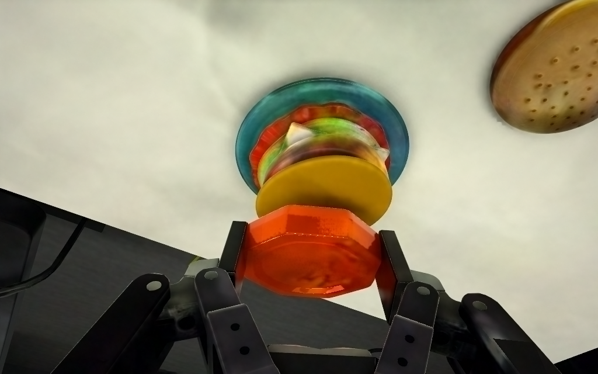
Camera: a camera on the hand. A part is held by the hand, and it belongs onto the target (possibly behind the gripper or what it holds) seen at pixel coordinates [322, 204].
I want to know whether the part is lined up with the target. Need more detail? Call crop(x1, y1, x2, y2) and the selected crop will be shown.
crop(190, 70, 490, 370)
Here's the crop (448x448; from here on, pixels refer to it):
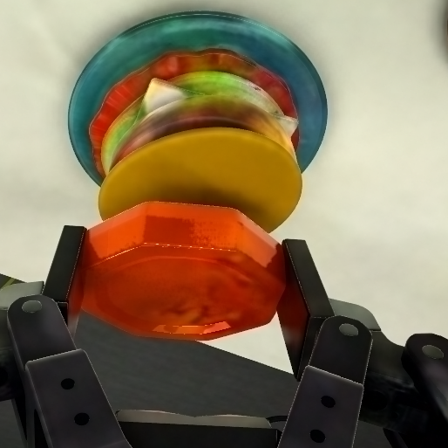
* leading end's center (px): (181, 257)
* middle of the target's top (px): (197, 201)
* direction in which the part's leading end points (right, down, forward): [0.05, -0.78, 0.62]
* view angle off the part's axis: 60°
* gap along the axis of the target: 21 mm
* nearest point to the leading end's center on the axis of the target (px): (199, 249)
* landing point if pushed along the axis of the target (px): (180, 209)

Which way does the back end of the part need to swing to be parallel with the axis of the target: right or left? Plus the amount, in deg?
right, 2°

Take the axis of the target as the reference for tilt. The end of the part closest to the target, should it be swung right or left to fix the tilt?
It should be swung left.

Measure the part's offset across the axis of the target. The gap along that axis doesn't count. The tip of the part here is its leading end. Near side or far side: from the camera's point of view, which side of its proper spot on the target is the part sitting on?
Far side

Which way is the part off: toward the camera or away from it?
Away from the camera, 4 mm.

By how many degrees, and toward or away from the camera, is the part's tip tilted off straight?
8 degrees, toward the camera.

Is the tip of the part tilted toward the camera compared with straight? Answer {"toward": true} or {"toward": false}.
{"toward": true}
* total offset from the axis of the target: 7 mm
